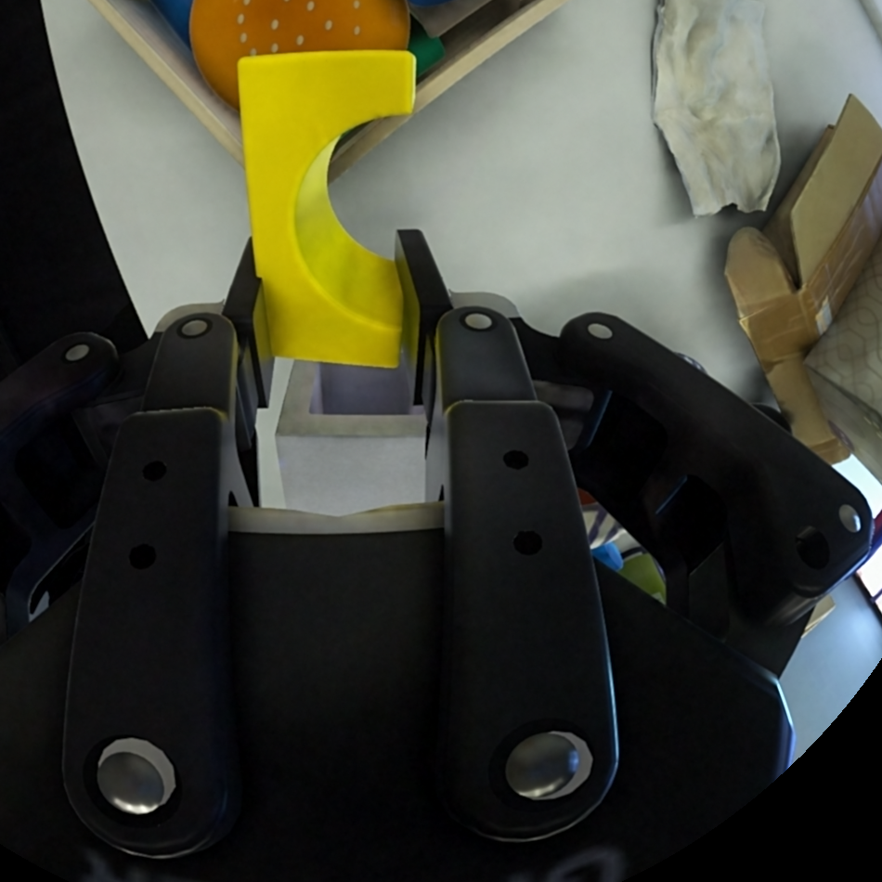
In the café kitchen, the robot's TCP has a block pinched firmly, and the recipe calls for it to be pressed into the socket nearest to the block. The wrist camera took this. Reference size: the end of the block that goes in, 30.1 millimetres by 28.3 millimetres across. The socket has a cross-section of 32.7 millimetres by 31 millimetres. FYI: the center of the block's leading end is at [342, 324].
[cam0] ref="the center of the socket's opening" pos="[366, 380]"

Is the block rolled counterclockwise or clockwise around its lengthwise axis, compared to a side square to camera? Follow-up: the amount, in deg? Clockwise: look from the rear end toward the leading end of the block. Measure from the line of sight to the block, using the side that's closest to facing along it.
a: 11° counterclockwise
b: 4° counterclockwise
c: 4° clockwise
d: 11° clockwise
d
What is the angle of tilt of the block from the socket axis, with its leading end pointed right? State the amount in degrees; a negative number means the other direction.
0
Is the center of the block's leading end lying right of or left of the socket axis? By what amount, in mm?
6.1 mm left
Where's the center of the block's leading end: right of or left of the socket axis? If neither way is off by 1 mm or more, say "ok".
left
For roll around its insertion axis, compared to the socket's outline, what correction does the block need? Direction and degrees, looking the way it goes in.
Counterclockwise 7°
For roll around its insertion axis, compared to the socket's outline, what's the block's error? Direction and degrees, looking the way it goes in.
Clockwise 7°
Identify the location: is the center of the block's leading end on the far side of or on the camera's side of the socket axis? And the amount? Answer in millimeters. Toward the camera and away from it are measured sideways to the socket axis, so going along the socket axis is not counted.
16.9 mm to the camera's side
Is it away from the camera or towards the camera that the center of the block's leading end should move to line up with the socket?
away
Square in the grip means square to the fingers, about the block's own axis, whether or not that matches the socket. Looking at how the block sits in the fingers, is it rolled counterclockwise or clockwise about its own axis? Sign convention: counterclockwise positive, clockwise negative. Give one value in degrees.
-11
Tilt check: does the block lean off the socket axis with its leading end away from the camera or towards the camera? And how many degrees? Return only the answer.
6° away
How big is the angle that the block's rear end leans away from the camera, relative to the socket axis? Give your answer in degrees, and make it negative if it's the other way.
-6
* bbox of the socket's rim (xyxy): [308, 352, 424, 414]
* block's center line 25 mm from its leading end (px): [339, 223]
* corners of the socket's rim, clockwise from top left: [319, 352], [413, 352], [424, 414], [308, 414]
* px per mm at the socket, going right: 3.4
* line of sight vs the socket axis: 55°
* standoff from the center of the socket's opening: 27.5 mm
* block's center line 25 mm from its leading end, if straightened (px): [339, 219]
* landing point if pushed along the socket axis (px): [344, 416]
